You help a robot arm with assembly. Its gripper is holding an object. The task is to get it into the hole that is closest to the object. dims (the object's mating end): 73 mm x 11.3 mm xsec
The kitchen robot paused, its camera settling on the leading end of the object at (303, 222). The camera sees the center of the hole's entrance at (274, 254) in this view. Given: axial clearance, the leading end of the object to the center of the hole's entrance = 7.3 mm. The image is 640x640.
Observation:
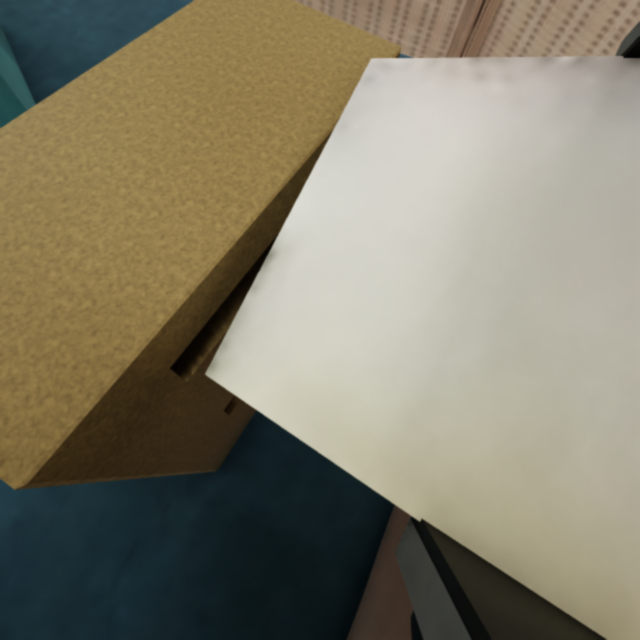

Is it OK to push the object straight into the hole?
Not yet. Tilt the object's tail end 8.5° toward the bottom of the picture and 17.8° away from the viewer, pivoting on its leading end. Twist it 17.6° clockwise, as seen from its tail end. Shift the object 9.4 mm toward the bottom of the picture and 13.3 mm away from the viewer. Then slide it straight in.
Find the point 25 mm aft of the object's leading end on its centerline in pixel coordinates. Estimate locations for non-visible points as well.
(417, 255)
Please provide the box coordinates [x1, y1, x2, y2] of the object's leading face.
[204, 57, 381, 382]
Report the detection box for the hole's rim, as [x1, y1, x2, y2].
[169, 148, 347, 382]
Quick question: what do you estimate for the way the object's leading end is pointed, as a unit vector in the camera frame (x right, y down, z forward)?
[-0.82, -0.36, 0.45]
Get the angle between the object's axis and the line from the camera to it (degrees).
55.6
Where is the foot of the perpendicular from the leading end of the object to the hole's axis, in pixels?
(299, 267)
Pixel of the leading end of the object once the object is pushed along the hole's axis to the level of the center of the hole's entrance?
(274, 207)
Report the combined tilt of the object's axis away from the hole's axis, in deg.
19.6
